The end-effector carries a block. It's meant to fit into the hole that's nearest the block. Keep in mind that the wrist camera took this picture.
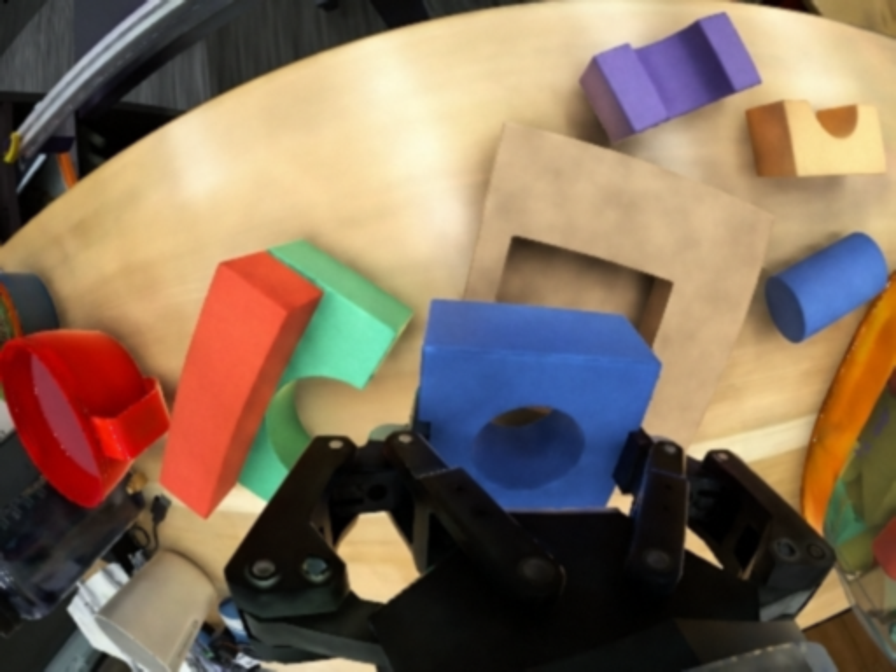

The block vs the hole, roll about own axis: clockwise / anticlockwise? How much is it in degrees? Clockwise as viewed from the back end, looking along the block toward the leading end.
anticlockwise, 8 deg
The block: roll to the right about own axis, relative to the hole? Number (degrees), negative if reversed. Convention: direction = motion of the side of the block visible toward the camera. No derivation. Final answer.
-8
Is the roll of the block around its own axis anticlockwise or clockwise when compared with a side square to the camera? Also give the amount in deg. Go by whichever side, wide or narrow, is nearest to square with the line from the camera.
clockwise, 18 deg
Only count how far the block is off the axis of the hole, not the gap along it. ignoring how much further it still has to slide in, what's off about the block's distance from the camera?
it's too far
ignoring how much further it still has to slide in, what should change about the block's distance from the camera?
make it closer
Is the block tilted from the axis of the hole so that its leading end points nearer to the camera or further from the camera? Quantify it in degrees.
nearer, 10 deg
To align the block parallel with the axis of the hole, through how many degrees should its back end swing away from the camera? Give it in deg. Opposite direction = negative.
-10
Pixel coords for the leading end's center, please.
(517, 390)
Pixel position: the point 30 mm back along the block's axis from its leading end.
(526, 438)
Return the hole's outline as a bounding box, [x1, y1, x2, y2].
[469, 233, 674, 429]
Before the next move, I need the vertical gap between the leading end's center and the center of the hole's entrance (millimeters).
22.5 mm
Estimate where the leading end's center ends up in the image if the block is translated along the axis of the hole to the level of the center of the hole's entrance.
(515, 368)
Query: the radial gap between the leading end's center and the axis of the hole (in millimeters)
28.9 mm
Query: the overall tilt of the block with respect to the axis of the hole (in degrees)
10 deg
